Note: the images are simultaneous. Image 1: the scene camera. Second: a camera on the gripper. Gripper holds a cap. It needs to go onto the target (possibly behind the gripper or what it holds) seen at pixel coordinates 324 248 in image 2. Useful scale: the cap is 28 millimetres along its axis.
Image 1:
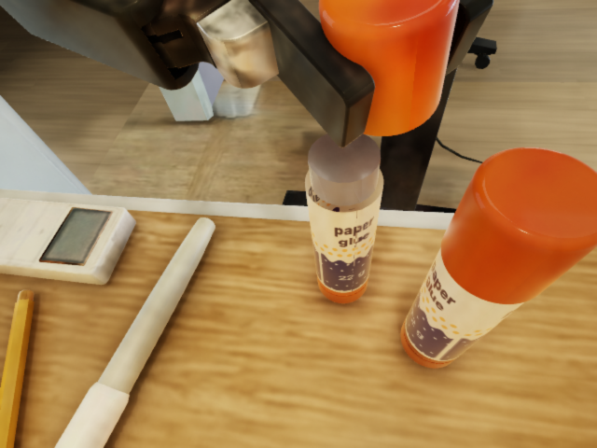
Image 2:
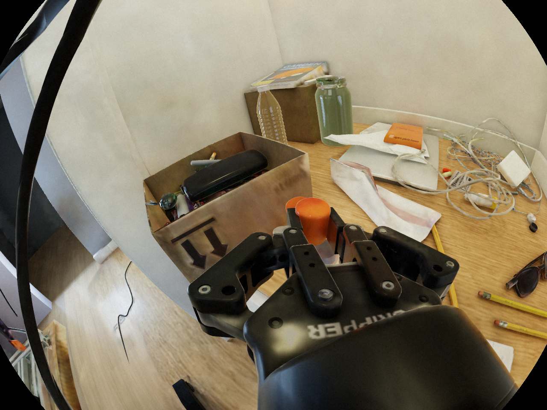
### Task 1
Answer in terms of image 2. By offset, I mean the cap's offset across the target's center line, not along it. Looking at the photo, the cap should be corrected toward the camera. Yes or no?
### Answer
Yes
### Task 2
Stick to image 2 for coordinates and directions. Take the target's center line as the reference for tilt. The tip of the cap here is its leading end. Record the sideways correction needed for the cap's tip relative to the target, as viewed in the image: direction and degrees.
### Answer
Right, 10°
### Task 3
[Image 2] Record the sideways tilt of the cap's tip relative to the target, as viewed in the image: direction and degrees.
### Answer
Left, 10°
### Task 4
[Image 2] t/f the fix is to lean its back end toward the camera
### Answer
true
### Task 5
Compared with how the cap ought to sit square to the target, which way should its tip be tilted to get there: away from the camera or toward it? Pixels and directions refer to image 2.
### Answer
Away from the camera
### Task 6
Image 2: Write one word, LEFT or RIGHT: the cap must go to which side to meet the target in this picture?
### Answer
RIGHT
